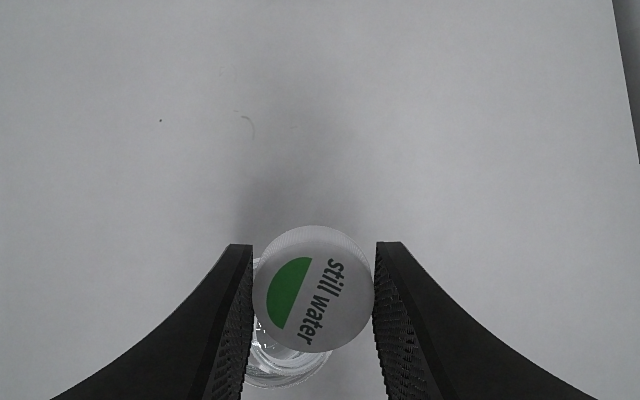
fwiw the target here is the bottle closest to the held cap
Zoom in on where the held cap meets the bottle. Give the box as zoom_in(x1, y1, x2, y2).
zoom_in(160, 110, 450, 400)
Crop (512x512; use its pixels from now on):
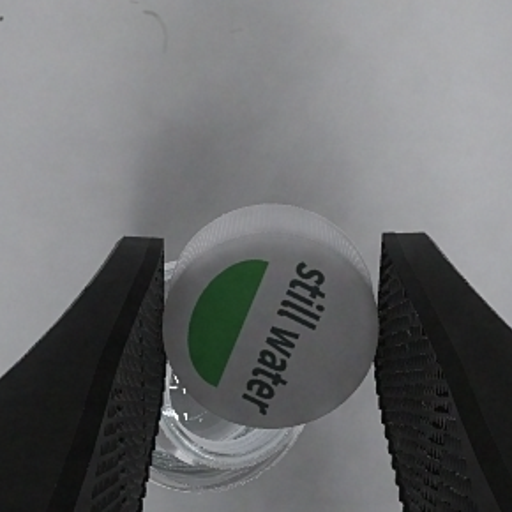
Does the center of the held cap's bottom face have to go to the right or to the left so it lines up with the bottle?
Left
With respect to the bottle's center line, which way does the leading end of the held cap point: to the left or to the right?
Right
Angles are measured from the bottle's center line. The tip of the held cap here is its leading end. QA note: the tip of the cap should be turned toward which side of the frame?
Left
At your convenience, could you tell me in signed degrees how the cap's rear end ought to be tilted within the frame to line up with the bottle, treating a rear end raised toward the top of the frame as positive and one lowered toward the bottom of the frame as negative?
+27°
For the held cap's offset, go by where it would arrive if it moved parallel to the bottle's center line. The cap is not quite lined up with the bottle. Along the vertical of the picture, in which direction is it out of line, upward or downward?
Upward
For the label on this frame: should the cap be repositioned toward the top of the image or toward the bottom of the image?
Bottom
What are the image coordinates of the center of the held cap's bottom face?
(271, 300)
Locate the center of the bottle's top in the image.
(233, 388)
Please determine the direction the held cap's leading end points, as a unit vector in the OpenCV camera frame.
[-0.01, -0.25, 0.97]
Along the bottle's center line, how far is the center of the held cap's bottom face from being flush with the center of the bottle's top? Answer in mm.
Hard to tell from nearly end-on: about 10 to 26 mm. A side view would settle it.
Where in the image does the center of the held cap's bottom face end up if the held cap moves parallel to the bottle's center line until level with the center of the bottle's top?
(254, 304)
